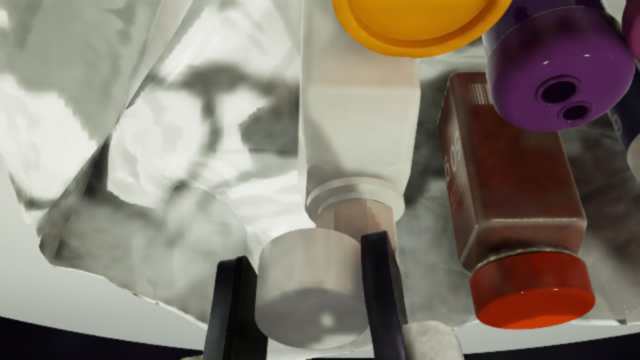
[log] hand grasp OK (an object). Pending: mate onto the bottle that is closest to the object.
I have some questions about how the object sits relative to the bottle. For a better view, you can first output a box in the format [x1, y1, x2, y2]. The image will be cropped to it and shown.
[190, 70, 480, 360]
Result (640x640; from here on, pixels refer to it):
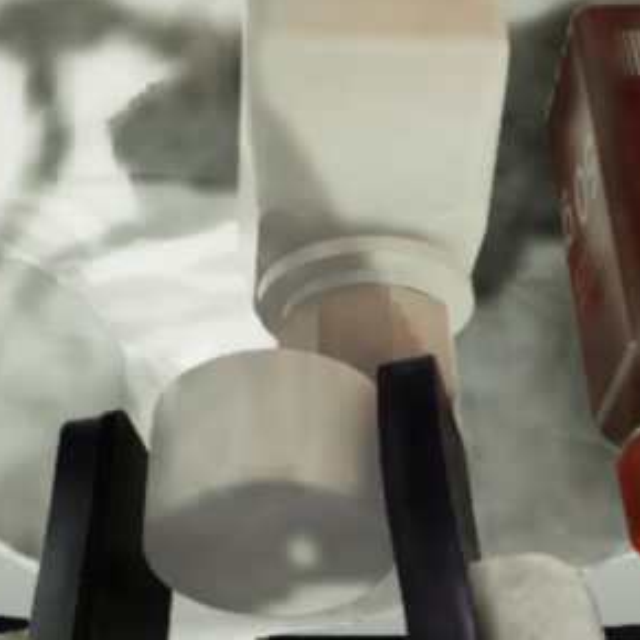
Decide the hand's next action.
Swing the object's rear end 12 degrees farther from the camera, pivoting on its leading end. Move the object 12.6 mm right and 8.0 mm farther from the camera. Then slide it straight on.
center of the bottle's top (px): (370, 424)
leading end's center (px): (272, 428)
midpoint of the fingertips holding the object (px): (267, 422)
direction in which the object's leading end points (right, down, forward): [0.00, -0.69, 0.72]
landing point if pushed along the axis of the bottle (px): (272, 399)
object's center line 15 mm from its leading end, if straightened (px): (272, 544)
